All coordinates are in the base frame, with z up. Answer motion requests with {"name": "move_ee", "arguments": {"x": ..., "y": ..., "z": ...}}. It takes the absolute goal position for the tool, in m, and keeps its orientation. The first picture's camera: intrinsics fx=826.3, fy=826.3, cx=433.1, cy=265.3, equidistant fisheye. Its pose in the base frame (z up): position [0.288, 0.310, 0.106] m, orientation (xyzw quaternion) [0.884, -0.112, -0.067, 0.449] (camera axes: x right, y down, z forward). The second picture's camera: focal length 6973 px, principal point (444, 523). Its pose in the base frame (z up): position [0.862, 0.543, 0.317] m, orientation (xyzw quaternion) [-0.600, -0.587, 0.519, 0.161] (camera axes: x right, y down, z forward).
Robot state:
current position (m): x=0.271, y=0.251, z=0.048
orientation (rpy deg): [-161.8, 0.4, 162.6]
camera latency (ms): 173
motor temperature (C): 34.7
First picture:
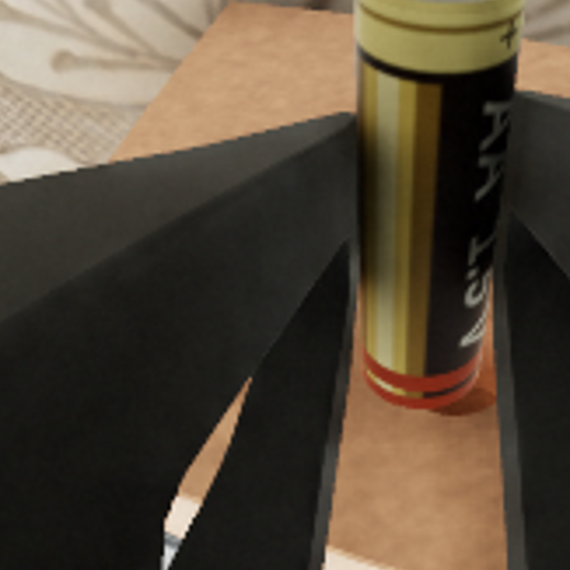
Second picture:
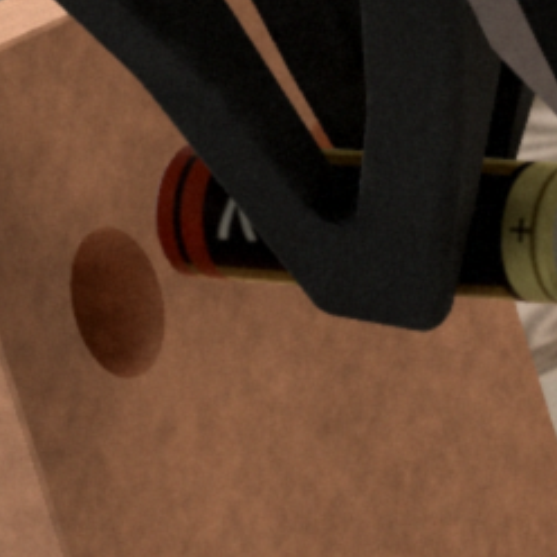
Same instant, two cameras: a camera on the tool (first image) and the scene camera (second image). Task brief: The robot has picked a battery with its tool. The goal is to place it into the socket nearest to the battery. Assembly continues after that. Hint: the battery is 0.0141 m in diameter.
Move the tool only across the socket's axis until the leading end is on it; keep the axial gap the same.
{"name": "move_ee", "arguments": {"x": 0.275, "y": 0.250, "z": 0.041}}
